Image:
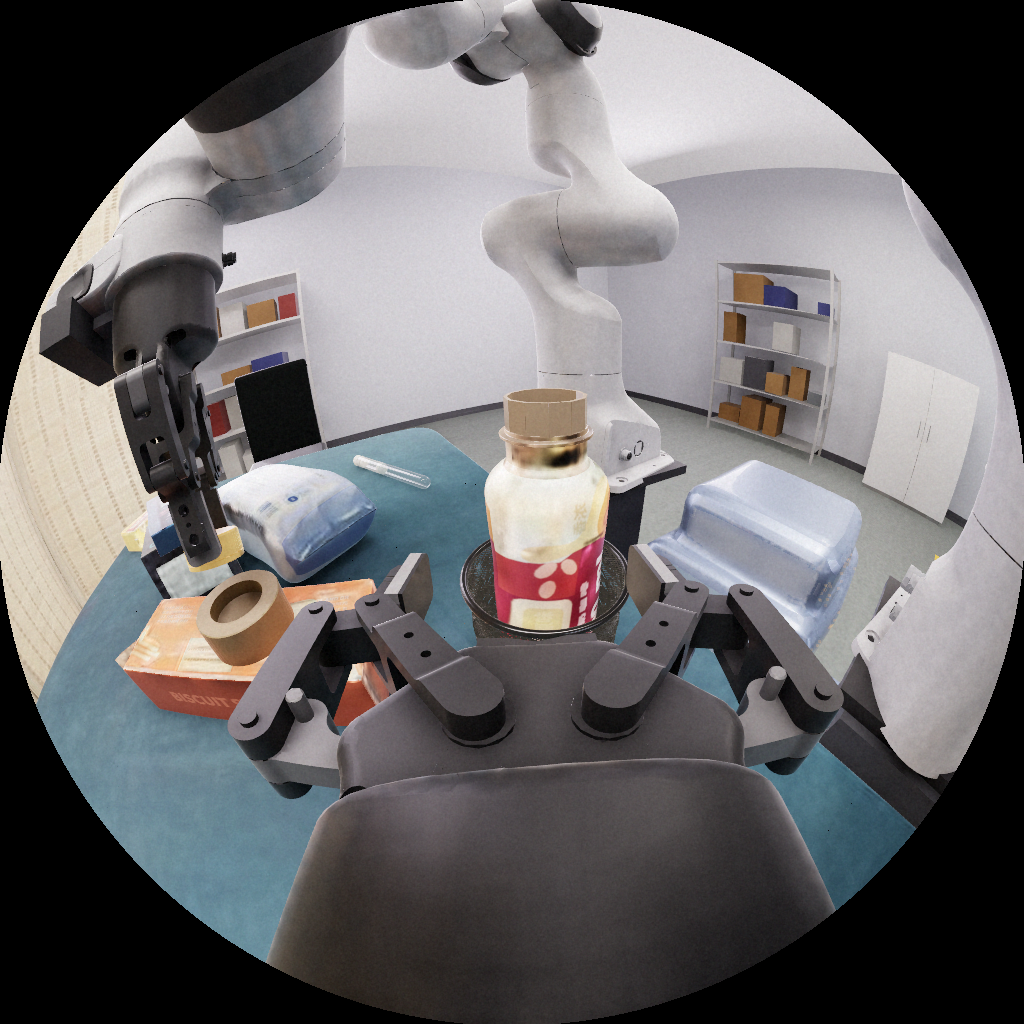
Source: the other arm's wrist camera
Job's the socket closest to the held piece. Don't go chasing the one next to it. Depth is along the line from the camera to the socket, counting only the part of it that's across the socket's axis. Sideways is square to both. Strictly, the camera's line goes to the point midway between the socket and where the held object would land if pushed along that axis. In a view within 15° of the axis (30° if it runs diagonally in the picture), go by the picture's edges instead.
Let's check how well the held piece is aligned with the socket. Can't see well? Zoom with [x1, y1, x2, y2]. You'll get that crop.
[160, 500, 310, 650]
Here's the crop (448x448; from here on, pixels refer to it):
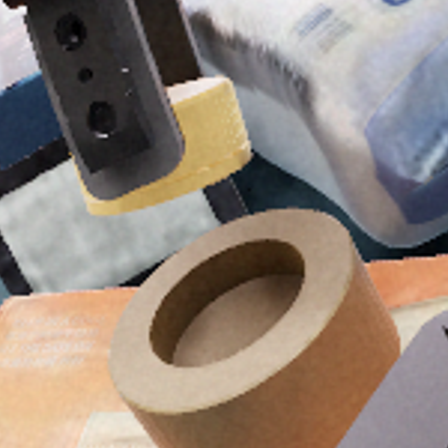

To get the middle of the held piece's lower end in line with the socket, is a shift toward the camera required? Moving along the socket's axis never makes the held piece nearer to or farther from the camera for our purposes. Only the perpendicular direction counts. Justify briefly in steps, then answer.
Bottom at [170, 182], socket at [225, 300]
Gap along the axis ≈ 27.9 mm
Pushed straight in, it lands at [226, 286]
Its miss has a component of 10.7 px away from the camera
Scale that way ≈ 2.26 px/mm
Offset = 10.7 / 2.26 = 4.7 mm
Answer: Yes

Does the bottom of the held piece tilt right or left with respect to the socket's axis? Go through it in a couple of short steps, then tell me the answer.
Bottom at [170, 182]
10 mm back along its center line: [156, 135]
If it were straight, that would be at [150, 141]
The difference has a component of 8.0 px right
At about 4.48 px/mm, that's 8.0 / 4.48 = 1.8 mm
Its back end leans asin(1.8 / 10) = 10° that way, so its bottom points left
Answer: Left

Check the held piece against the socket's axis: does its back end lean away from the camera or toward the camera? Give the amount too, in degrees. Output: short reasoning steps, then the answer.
If it were straight, the held piece would be seen about 67° from end-on
It's seen about 81° from end-on
Its back end leans 81 - 67 = 14° away from the camera, so its bottom points toward the camera
Answer: 14 degrees away

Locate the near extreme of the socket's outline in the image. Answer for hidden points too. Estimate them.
[251, 344]

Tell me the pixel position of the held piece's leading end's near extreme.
[182, 196]

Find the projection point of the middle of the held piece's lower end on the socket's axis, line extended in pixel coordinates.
[167, 194]
